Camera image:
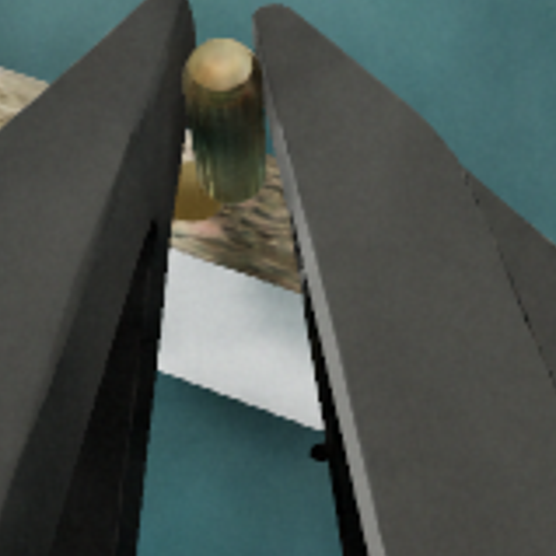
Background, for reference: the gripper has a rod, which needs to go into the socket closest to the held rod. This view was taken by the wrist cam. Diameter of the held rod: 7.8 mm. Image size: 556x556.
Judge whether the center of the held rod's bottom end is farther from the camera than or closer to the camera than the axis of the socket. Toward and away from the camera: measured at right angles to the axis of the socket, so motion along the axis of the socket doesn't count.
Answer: Closer
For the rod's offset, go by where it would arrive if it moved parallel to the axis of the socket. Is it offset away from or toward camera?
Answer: Toward
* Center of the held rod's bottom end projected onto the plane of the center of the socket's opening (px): [234, 204]
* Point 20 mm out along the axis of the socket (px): [181, 105]
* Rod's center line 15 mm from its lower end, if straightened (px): [228, 114]
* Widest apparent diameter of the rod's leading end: 63 px
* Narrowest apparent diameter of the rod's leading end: 56 px
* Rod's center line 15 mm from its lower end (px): [226, 114]
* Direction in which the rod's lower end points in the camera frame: [0.09, 0.50, 0.86]
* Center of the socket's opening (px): [192, 191]
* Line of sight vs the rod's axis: 27 degrees
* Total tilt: 1 degree
